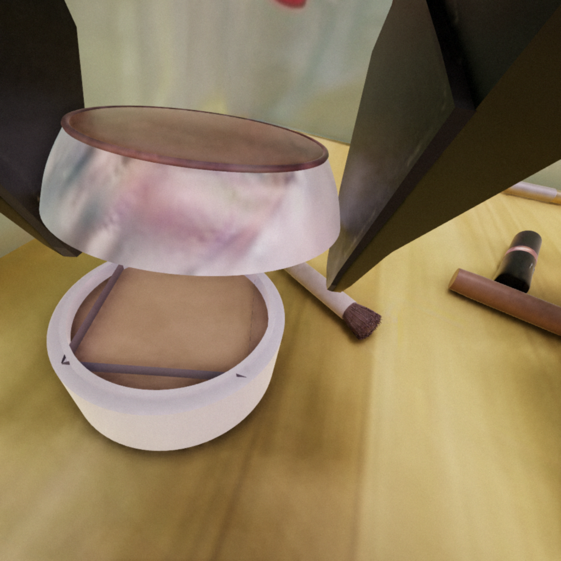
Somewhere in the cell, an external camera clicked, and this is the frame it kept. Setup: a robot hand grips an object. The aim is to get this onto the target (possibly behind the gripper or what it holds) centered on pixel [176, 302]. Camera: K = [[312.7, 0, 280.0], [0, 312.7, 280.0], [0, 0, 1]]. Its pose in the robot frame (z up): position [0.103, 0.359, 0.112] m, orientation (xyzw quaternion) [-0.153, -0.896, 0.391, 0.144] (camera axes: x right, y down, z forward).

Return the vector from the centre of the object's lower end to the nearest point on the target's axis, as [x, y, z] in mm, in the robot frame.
[10.9, 0.9, 0.0]
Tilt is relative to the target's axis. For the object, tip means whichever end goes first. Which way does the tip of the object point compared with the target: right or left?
Left
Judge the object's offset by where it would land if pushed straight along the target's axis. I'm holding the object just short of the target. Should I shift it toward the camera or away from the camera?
I should shift it toward the camera.
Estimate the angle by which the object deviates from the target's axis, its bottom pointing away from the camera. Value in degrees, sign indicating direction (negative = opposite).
-7
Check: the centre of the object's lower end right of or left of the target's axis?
Right
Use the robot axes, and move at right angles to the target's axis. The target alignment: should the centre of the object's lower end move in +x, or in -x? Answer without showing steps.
+x
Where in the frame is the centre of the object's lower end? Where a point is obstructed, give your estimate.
(206,199)
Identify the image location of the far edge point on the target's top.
(176,243)
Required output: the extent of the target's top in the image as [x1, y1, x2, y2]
[60, 244, 275, 396]
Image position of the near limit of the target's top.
(177,396)
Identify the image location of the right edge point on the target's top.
(274,295)
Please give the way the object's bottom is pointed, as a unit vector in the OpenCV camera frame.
[-0.15, 0.82, 0.55]
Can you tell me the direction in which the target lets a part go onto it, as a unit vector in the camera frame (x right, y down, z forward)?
[-0.14, 0.74, 0.65]
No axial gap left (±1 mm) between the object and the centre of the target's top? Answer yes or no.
No
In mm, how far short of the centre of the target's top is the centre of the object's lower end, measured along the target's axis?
37 mm
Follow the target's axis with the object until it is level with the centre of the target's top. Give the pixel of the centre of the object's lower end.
(208,295)
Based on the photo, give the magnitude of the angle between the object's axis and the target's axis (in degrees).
7 degrees
